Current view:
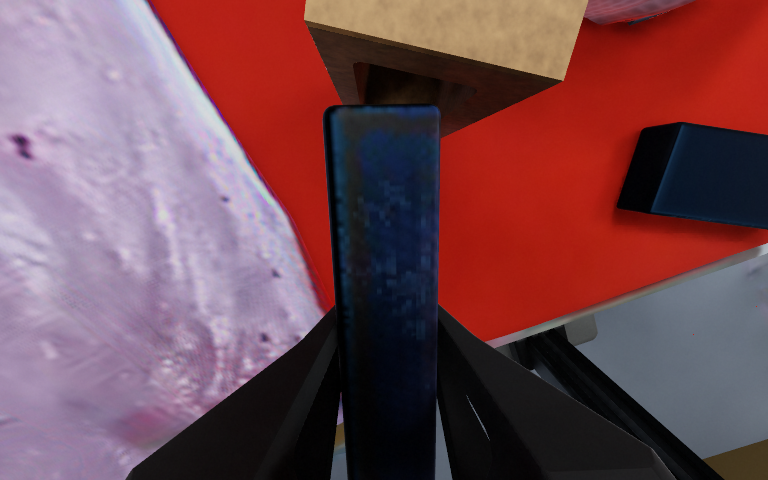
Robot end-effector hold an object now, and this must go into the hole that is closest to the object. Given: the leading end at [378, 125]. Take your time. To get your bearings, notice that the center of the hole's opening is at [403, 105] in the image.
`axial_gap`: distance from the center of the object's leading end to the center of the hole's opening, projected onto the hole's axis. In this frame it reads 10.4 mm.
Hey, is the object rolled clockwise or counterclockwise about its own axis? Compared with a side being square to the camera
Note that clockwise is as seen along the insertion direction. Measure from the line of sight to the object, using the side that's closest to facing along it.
Clockwise

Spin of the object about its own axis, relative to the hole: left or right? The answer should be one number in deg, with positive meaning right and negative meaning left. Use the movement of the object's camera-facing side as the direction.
0

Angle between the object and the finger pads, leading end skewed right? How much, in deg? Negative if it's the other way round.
0

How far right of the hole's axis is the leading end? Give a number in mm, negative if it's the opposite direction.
-8.3

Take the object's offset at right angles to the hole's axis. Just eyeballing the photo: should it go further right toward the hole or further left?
It should go further right.

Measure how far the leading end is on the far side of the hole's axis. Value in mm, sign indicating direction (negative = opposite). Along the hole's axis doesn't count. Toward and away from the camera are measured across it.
-5.7

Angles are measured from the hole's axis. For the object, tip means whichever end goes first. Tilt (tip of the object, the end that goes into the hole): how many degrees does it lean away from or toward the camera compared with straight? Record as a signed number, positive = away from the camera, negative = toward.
2°

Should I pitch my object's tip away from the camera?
No.
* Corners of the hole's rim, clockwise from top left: [351, 59], [481, 88], [429, 128], [361, 114]
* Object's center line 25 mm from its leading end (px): [380, 189]
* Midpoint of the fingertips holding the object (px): [385, 313]
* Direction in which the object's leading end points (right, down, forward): [-0.03, -0.98, -0.21]
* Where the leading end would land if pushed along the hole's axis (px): [383, 97]
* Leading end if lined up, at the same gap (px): [398, 132]
